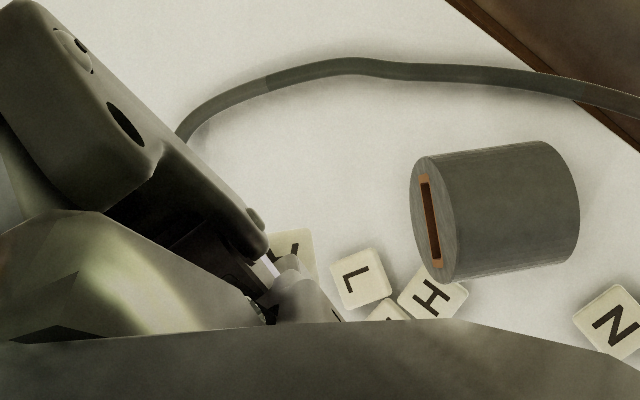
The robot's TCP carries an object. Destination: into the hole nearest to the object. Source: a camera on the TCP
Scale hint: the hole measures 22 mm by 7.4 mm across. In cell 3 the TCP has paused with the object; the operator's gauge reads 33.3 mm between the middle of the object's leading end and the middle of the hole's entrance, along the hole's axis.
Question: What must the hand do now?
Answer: Swing the object's tail end 14° away from the viewer, pivoting on its leading end. Move the object 5.9 mm toward the top of the picture and 6.8 mm toward the viewer. Then guide it straight in.
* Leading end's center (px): (314, 261)
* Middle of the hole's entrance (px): (430, 220)
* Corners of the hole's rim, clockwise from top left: (420, 183), (428, 180), (441, 259), (432, 259)
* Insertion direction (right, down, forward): [0.98, -0.15, 0.16]
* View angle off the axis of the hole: 71°
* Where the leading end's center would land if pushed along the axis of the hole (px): (426, 242)
